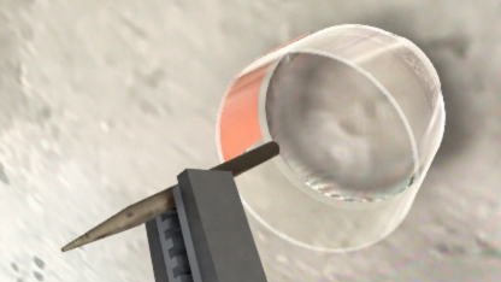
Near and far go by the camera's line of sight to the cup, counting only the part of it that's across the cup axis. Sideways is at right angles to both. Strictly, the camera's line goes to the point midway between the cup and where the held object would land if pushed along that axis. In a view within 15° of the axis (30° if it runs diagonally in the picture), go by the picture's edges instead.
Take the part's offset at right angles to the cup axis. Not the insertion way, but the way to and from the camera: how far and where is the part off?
5.7 mm too far from the camera
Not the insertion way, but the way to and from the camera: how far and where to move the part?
5.7 mm closer to the camera
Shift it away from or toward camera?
Toward
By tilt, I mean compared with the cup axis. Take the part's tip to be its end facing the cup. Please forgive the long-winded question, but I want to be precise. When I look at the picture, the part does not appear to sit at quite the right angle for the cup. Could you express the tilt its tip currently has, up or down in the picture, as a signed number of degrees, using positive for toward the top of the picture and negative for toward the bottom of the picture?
-8°
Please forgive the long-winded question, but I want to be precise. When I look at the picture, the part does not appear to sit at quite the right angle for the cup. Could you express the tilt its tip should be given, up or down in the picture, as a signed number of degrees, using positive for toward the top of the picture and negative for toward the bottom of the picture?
+8°
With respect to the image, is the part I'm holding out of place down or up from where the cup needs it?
up
